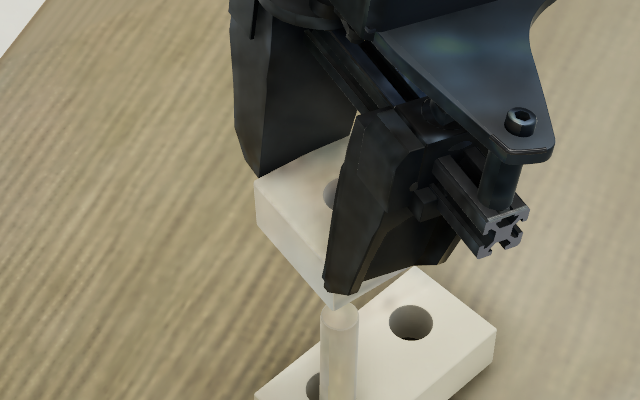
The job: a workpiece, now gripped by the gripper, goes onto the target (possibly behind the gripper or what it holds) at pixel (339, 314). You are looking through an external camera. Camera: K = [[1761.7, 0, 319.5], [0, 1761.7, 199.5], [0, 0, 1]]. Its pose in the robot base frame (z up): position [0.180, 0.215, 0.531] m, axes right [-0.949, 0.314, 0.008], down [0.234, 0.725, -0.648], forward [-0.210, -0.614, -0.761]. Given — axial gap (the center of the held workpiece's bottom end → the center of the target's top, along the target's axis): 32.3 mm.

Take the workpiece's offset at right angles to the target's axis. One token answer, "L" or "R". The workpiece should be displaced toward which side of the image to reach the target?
L
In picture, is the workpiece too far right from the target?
Yes
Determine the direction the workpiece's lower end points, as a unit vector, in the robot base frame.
[-0.03, 0.00, -1.00]
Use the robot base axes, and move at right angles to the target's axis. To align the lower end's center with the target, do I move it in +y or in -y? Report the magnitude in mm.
-y, 3.1 mm
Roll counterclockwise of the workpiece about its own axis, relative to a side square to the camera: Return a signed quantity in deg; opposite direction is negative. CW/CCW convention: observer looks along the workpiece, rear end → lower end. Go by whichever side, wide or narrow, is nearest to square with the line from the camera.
34
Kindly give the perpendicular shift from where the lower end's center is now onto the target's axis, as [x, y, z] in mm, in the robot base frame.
[0.3, -3.1, 0.0]
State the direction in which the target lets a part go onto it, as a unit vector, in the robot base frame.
[0.00, 0.00, -1.00]
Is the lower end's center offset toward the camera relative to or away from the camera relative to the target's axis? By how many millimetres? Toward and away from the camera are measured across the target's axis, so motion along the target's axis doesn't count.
toward, 2.8 mm
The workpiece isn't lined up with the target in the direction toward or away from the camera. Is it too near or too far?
Too near
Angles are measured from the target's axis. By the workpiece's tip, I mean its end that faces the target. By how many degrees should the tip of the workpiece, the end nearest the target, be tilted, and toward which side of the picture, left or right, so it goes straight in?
2° to the left
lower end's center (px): (348,237)
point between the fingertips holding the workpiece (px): (333,215)
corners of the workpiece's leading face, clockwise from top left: (255,224), (362,166), (442,251), (332,313)
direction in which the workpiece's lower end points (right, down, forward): [0.03, 0.64, 0.77]
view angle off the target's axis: 37 deg
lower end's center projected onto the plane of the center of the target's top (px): (345,324)
